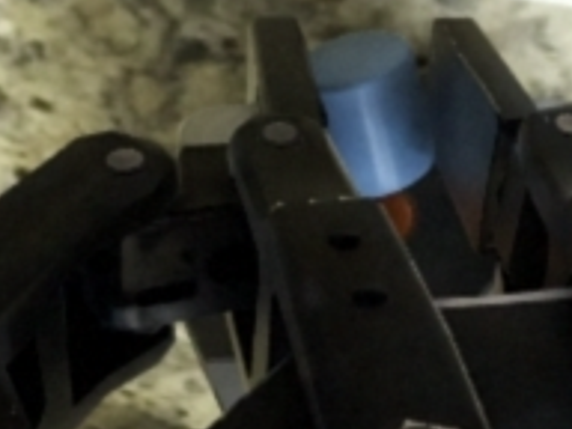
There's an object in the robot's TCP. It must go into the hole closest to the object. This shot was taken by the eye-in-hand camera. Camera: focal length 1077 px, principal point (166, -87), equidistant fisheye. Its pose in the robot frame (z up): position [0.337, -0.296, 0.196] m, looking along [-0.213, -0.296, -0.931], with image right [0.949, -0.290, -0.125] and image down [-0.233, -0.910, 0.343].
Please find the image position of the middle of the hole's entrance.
(347, 226)
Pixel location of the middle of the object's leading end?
(376, 163)
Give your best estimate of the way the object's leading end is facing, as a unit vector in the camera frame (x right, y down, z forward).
[0.29, 0.92, 0.24]
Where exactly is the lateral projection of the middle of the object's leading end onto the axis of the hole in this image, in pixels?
(335, 183)
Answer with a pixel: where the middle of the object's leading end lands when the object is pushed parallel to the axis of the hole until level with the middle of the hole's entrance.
(386, 206)
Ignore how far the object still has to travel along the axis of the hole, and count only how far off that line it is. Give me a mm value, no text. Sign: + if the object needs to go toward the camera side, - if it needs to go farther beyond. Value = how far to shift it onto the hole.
3
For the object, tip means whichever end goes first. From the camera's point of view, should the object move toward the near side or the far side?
Toward the near side.
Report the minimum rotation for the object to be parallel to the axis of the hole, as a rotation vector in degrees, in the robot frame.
[3, 0, -1]
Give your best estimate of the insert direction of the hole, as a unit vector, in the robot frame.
[0.00, -1.00, 0.00]
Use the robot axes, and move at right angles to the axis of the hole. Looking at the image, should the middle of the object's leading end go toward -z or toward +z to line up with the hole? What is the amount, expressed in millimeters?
+z, 3 mm
